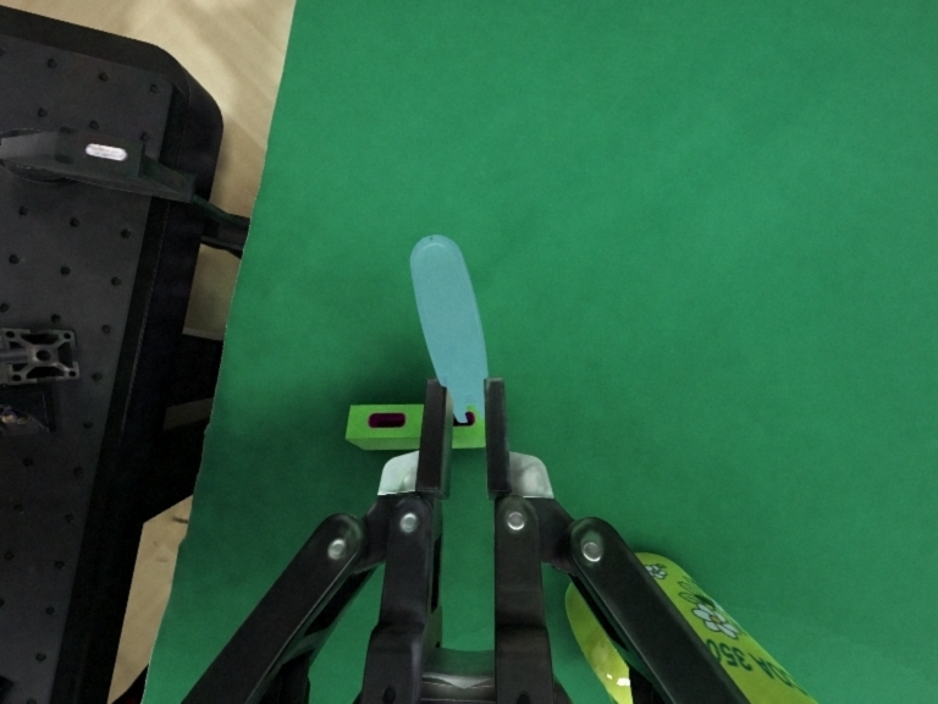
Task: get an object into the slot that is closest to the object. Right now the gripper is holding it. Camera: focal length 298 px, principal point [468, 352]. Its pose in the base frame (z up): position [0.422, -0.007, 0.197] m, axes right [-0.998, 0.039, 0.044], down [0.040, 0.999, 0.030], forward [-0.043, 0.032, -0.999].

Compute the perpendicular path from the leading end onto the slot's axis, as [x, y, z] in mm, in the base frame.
[8.3, -1.0, -0.6]
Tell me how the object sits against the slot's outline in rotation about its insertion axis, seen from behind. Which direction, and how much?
Counterclockwise, 11 degrees
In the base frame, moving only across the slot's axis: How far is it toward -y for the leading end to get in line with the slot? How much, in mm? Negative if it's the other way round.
+1.0
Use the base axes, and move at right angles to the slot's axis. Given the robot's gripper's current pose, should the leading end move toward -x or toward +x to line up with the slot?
+x
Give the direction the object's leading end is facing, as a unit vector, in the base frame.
[-0.09, 0.47, -0.88]
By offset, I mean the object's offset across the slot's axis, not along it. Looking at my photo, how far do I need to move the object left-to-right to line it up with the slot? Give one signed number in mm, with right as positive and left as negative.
-8.4 mm
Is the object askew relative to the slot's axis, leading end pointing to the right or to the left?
right
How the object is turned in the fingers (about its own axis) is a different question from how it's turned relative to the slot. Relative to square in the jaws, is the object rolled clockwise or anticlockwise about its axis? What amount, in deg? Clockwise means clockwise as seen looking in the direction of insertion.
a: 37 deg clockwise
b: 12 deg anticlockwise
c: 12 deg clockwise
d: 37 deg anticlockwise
b
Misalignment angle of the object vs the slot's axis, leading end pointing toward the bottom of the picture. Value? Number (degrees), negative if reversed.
-1
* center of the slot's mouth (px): [456, 418]
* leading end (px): [472, 415]
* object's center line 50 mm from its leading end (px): [464, 379]
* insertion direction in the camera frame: [-0.02, 0.45, 0.89]
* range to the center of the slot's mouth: 16.4 cm
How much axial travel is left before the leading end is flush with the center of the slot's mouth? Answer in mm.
Can't tell exactly from nearly end-on: roughly 2 to 19 mm. A side view would settle it.
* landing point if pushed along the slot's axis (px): [472, 420]
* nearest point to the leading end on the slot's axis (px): [456, 413]
